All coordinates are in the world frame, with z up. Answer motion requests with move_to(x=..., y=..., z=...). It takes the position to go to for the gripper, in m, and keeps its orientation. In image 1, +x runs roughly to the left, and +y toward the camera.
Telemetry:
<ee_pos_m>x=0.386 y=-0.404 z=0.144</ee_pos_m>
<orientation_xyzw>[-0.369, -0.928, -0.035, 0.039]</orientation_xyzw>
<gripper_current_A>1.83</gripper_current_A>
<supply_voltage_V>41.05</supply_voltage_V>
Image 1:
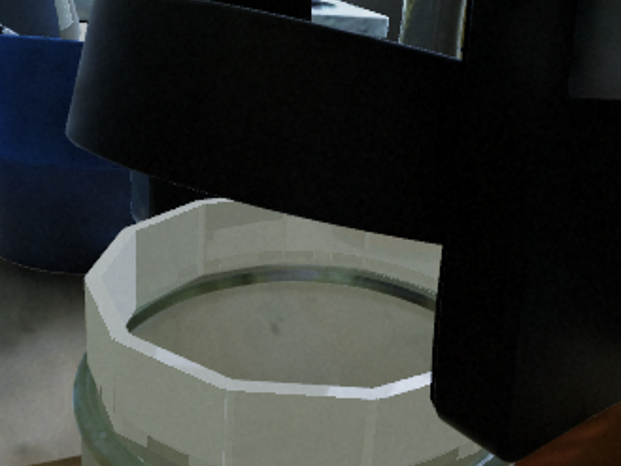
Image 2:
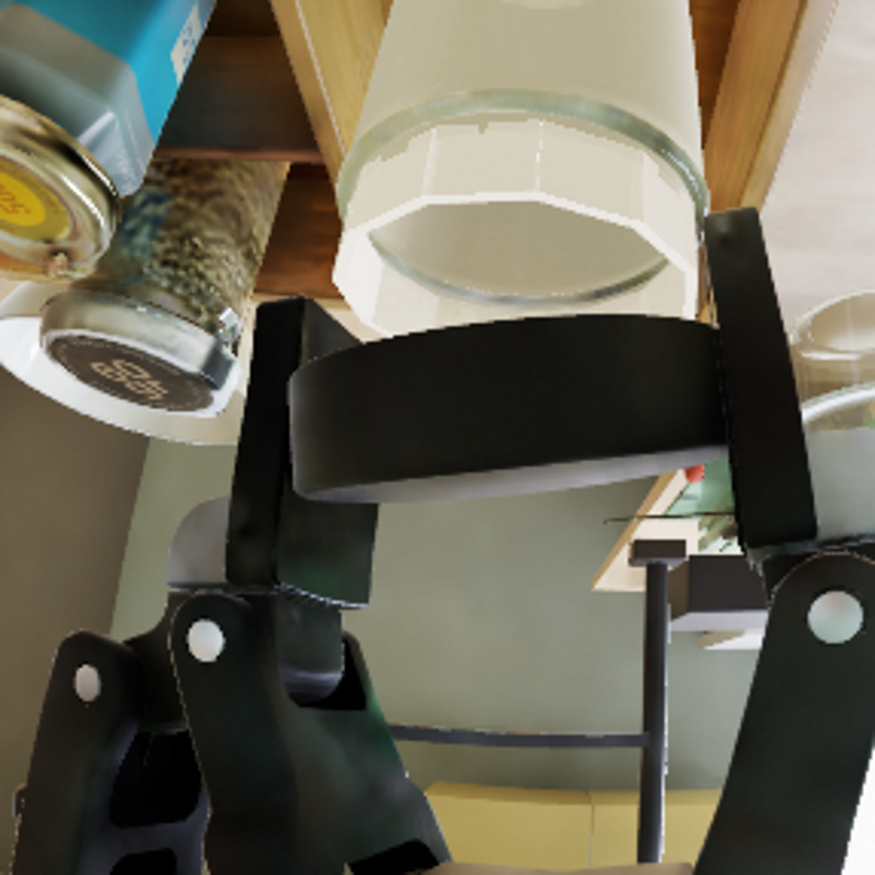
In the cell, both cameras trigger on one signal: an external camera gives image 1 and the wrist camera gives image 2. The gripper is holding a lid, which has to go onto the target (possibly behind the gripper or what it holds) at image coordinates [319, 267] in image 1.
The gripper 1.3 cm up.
move_to(x=0.386, y=-0.404, z=0.157)
